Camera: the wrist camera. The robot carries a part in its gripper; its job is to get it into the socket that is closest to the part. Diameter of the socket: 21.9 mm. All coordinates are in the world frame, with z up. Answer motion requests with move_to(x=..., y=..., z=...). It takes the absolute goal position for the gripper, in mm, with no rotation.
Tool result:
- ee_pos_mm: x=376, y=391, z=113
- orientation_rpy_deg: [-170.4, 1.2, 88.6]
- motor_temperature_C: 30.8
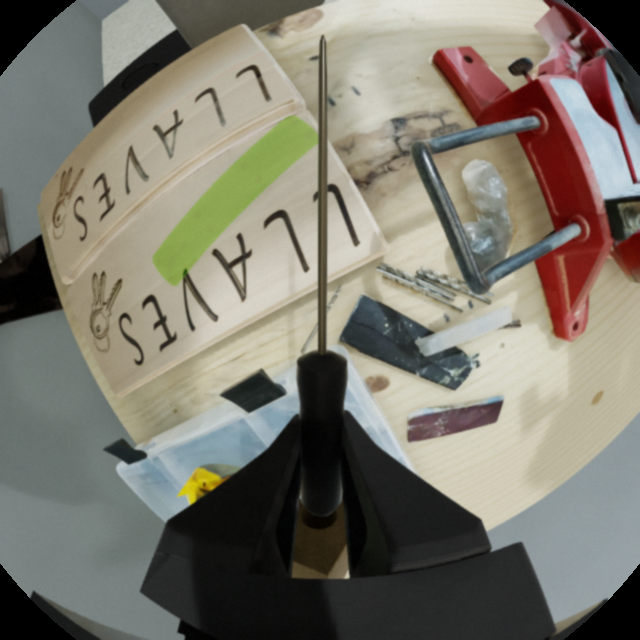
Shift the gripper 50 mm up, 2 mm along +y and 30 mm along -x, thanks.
move_to(x=346, y=393, z=163)
